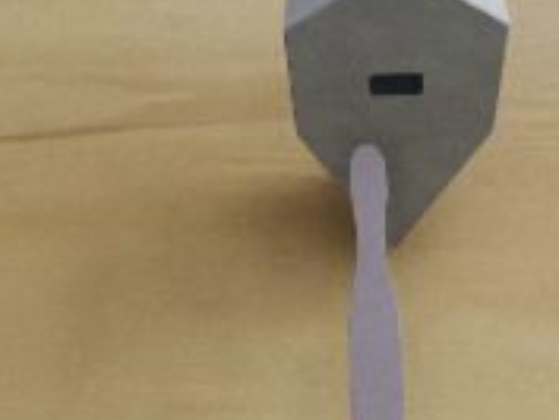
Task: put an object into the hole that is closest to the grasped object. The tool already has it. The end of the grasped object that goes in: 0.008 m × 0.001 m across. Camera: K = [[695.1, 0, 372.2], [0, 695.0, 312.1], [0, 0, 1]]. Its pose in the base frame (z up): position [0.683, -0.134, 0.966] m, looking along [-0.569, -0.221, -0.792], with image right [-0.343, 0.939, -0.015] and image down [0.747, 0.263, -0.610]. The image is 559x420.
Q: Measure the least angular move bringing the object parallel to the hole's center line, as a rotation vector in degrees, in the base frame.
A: [0, -1, -1]

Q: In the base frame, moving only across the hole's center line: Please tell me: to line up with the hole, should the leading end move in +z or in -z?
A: +z

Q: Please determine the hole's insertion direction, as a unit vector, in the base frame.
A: [-0.93, -0.37, 0.00]

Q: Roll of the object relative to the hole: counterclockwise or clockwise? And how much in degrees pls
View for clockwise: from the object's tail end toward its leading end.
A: 1.2° counterclockwise

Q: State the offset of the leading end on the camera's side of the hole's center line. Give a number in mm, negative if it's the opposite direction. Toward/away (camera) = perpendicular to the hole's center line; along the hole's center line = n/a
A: -4.0

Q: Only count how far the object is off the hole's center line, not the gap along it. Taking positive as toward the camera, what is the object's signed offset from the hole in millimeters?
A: -4.0 mm

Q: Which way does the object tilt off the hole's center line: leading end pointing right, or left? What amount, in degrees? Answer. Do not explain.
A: 0.6° left

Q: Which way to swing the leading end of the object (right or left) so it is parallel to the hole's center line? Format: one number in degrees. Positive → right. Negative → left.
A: +0.6
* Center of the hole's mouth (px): (396, 84)
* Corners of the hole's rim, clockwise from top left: (368, 74), (423, 72), (422, 94), (369, 96)
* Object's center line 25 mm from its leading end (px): (369, 224)
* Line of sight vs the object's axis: 39.5°
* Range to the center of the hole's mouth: 17.3 cm
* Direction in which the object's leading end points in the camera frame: [-0.04, -0.80, 0.60]
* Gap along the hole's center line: 16.6 mm
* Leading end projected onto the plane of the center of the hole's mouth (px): (364, 100)
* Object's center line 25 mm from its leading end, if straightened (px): (368, 223)
